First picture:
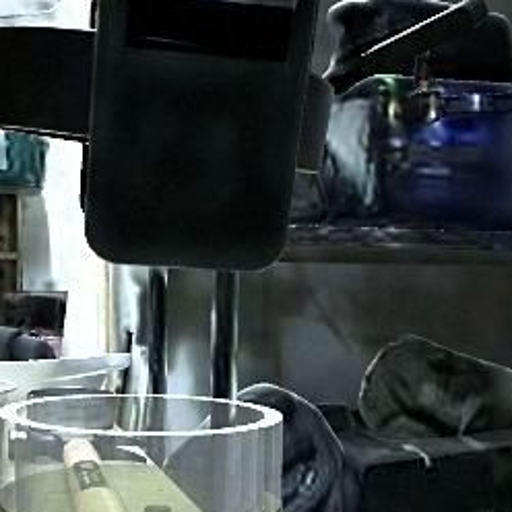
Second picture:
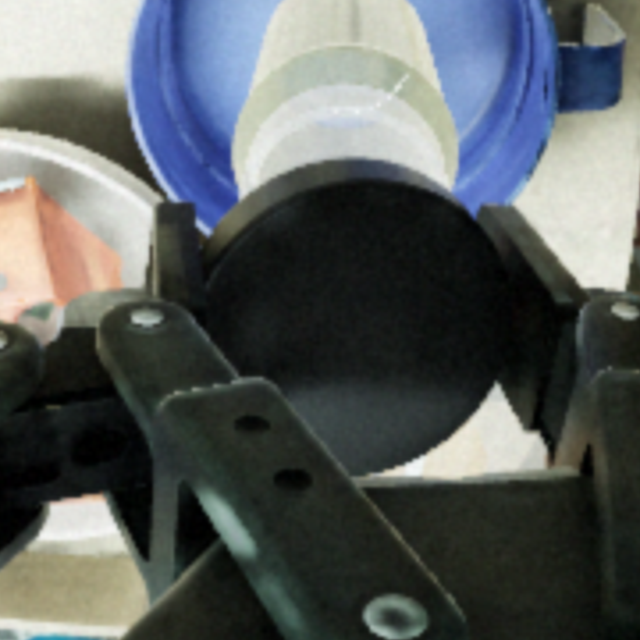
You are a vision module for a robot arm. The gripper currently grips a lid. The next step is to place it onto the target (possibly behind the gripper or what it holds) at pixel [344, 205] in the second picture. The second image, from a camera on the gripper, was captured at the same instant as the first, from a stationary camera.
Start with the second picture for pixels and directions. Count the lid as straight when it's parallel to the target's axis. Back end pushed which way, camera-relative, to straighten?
Away from the camera.
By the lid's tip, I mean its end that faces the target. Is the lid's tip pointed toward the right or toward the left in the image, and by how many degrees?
Toward the left, 11°
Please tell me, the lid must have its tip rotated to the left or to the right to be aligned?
To the right.
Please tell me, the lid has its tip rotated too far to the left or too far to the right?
Too far to the left.
